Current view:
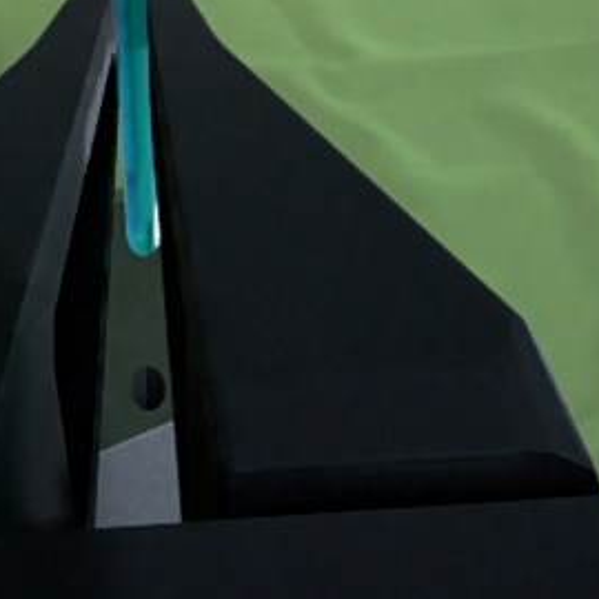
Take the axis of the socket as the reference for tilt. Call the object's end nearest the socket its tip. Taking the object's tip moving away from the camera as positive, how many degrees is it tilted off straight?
13.2°

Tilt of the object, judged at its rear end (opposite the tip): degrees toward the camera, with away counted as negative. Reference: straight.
13.2°

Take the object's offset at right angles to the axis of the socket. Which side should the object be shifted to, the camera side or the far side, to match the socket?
The camera side, 1.8 mm.

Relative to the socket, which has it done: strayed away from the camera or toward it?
away

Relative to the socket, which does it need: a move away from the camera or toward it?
toward
